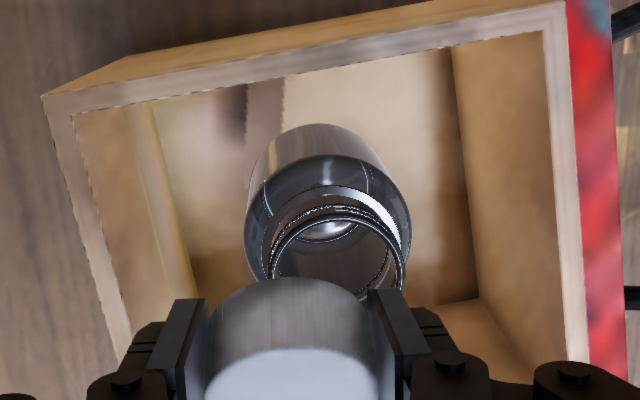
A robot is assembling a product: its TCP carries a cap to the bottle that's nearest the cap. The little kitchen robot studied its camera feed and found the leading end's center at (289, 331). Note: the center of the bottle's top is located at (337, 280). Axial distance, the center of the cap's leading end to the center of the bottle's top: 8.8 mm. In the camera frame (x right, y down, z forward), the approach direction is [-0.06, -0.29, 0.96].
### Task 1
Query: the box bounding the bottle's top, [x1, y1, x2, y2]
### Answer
[267, 214, 406, 343]

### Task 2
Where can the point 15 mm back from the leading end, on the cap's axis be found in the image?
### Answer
(291, 388)

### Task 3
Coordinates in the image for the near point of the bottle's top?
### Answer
(329, 213)

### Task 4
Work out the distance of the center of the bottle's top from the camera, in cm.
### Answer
16.7 cm

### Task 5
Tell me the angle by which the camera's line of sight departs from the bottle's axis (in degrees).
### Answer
24°

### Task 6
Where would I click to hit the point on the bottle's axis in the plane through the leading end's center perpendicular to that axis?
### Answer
(341, 295)

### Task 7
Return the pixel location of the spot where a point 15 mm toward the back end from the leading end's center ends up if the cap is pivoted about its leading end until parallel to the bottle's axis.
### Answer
(291, 365)

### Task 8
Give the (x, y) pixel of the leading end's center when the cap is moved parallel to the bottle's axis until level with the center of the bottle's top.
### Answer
(288, 314)

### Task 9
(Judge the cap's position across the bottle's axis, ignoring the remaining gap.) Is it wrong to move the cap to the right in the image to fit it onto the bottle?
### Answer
No

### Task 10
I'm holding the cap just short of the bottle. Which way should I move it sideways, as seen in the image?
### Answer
Right.

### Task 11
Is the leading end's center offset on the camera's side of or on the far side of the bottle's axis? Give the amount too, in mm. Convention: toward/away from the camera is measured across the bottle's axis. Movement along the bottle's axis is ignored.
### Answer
Far side, 7 mm

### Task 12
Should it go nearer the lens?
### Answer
Yes

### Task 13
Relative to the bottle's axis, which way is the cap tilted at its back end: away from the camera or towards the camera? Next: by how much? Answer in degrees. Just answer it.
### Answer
Away, 24°

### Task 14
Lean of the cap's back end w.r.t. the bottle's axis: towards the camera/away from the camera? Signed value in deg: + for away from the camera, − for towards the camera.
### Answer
24

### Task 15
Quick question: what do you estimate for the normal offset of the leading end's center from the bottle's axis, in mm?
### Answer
14 mm
